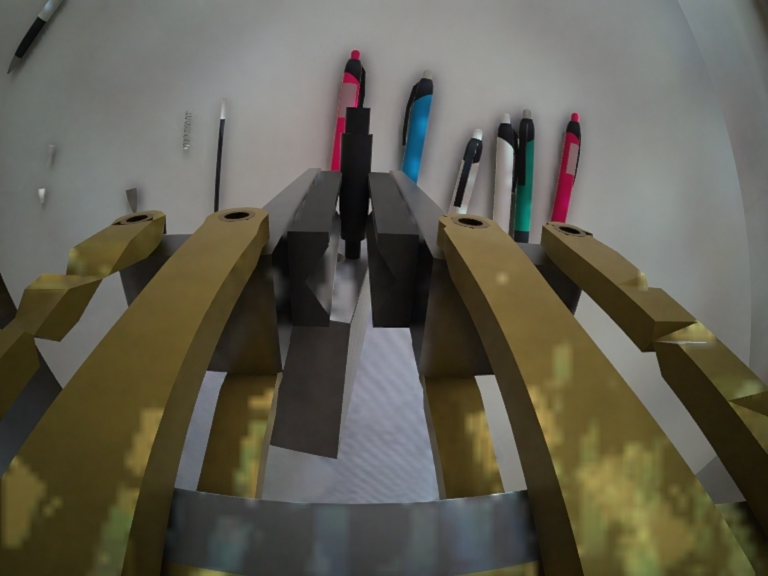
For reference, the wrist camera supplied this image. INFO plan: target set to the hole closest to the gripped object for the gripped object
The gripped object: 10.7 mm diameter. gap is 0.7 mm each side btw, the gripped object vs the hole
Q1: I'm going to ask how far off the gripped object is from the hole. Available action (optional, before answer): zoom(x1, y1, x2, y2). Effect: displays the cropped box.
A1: zoom(280, 160, 420, 300)
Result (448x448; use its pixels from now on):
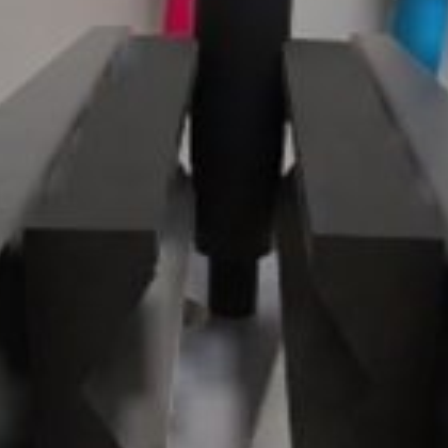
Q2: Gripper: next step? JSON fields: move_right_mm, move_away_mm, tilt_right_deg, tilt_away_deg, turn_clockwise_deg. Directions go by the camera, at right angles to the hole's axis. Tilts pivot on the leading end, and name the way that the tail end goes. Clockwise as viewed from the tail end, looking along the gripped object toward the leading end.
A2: {"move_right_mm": -9.0, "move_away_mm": -0.4, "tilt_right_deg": 5, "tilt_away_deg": 0, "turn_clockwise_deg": 0}
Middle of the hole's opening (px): (154, 309)
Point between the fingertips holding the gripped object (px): (237, 129)
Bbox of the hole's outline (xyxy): [101, 290, 207, 330]
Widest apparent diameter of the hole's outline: 106 px
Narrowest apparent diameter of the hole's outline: 39 px
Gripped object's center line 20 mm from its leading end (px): (237, 141)
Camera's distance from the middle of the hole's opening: 13.9 cm
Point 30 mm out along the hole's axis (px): (179, 52)
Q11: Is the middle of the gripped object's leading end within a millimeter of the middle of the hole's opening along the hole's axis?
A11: Yes
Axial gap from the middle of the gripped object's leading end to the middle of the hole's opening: 1 mm
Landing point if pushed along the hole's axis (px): (231, 315)
